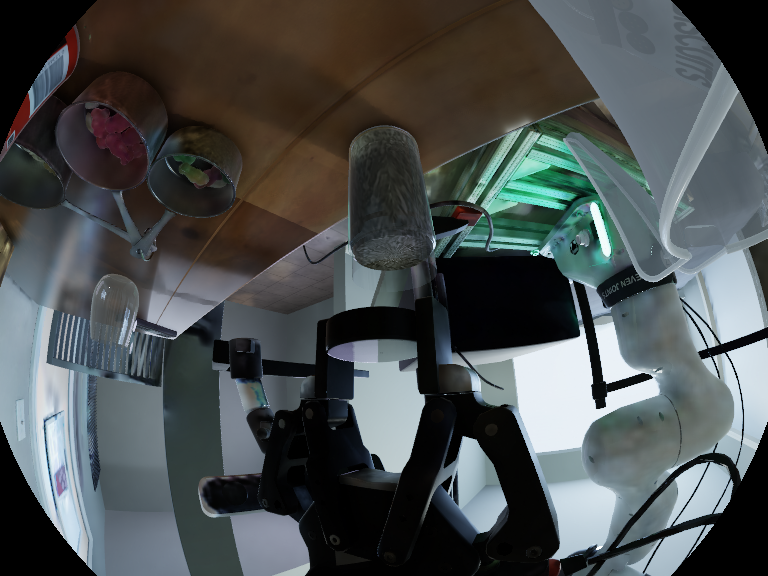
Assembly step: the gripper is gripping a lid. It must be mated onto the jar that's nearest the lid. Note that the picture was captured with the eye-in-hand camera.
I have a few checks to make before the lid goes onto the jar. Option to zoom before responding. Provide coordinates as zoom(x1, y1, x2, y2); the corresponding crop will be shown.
zoom(280, 160, 500, 380)
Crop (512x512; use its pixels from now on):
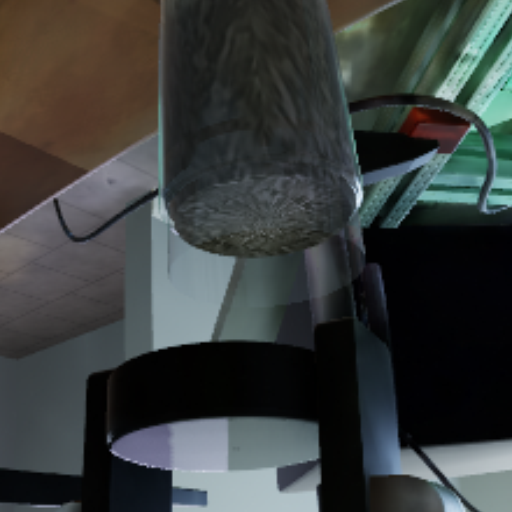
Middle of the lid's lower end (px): (226, 385)
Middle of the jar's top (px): (263, 220)
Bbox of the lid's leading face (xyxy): [107, 339, 344, 418]
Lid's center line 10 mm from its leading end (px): (228, 436)
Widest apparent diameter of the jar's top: 180 px
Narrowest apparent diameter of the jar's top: 83 px
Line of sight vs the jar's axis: 63°
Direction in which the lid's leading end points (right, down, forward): [-0.04, -0.89, 0.45]
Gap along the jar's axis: 35 mm
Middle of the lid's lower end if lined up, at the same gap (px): (276, 383)
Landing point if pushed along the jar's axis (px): (217, 221)

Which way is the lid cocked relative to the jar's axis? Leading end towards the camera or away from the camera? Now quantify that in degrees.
Away, 6°

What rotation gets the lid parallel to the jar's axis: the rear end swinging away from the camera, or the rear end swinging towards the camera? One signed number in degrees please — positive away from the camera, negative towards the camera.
6

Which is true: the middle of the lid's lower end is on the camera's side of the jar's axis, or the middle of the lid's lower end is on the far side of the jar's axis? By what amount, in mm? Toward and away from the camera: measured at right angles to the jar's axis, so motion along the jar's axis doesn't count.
Camera's side, 1 mm

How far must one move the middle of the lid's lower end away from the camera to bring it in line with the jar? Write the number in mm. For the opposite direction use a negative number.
1

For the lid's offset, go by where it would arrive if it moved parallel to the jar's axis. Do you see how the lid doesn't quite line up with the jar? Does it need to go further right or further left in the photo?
It needs to go further right.

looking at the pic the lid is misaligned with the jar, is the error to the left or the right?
to the left
